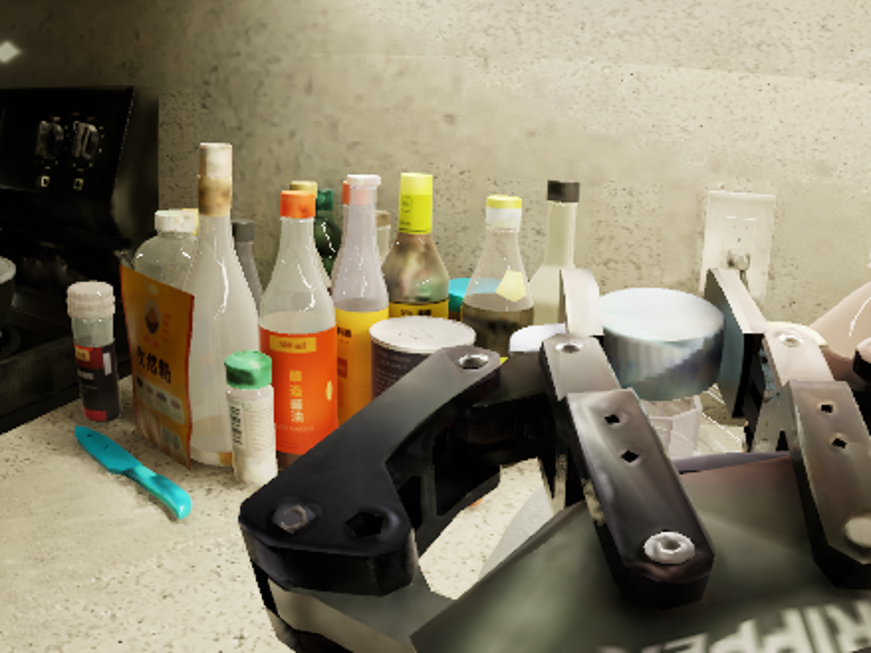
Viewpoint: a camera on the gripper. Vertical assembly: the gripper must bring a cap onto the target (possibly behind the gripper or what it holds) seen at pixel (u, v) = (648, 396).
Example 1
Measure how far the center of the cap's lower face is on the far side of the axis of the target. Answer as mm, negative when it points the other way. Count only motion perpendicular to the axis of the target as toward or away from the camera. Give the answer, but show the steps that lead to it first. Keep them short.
Bottom at [651, 367], target at [648, 396]
Gap along the axis ≈ 6.8 mm
Pushed straight on, it lands at [648, 393]
Its miss has a component of 3.5 px further from the camera
Scale that way ≈ 1.54 px/mm
Offset = 3.5 / 1.54 = 2.3 mm
Answer: 2.3

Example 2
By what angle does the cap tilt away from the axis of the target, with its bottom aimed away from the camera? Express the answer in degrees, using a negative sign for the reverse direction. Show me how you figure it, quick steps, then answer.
If it were straight, the cap would be seen about 71° from end-on
It's seen about 62° from end-on
Its back end leans 71 - 62 = 9° nearer to the camera, so its bottom points further from the camera
Answer: 9
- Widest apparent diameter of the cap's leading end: 136 px
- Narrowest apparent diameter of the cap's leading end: 64 px
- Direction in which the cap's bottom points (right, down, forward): [-0.02, 0.97, 0.24]
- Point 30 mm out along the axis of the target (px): [661, 274]
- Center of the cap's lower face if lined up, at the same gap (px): [651, 370]
